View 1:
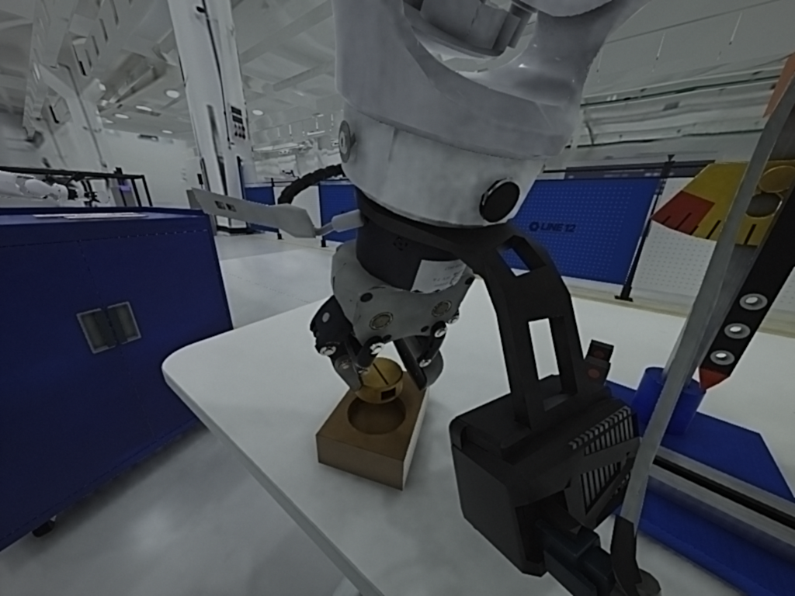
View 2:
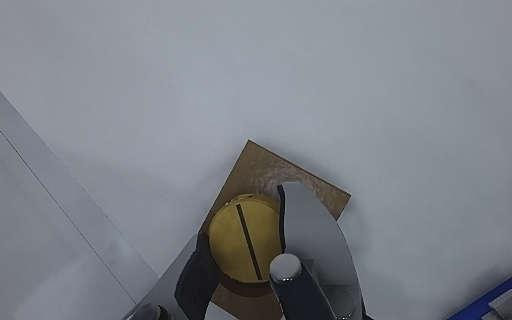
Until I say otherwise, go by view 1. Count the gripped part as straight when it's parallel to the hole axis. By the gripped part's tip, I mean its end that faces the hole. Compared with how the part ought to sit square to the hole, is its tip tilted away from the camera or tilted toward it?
Away from the camera
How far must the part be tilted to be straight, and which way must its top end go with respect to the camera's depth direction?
3 degrees, top end away from the camera
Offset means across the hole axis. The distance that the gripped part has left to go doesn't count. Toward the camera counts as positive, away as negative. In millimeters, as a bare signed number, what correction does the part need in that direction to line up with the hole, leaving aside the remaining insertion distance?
18
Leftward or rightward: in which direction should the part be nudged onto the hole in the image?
Leftward
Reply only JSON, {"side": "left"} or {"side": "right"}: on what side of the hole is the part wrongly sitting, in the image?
{"side": "right"}
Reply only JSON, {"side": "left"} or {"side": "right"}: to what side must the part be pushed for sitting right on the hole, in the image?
{"side": "left"}
